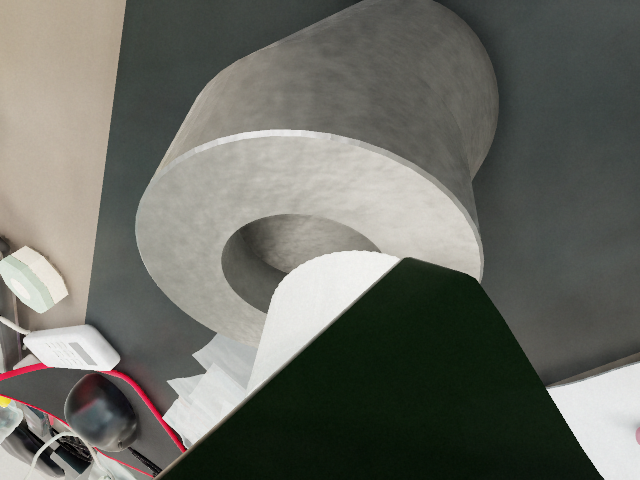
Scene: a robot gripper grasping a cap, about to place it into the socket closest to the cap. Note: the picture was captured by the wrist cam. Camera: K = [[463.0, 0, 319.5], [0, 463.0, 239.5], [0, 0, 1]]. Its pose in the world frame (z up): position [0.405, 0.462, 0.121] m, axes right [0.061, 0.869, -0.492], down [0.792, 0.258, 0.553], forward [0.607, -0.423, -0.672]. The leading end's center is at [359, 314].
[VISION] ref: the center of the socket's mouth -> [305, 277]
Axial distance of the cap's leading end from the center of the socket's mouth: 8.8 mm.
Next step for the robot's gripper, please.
Swing the cap's rear end 6.4° further from the camera, pivoting on its leading end. Shift the cap 10.6 mm to the left and 2.7 mm further from the camera. Then slide it straight in.
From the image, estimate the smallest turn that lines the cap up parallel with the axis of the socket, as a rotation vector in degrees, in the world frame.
[1, 6, -3]
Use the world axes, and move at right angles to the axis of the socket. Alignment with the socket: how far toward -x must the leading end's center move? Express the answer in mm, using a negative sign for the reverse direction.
-1.3
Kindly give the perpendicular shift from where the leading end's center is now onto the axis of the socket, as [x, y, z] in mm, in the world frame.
[1.3, -10.1, 4.0]
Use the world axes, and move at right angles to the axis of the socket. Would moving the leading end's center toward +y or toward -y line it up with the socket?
-y
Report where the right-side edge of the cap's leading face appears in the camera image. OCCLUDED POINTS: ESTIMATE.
[451, 325]
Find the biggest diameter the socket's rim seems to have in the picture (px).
171
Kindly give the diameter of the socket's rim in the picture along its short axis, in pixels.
108
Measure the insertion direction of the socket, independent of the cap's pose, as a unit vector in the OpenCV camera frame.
[0.11, -0.73, 0.67]
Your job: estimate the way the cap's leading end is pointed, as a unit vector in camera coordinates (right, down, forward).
[0.10, -0.65, 0.75]
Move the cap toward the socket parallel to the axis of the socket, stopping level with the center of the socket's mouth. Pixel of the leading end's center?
[362, 274]
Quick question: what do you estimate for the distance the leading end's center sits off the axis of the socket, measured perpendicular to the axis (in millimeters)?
10.9
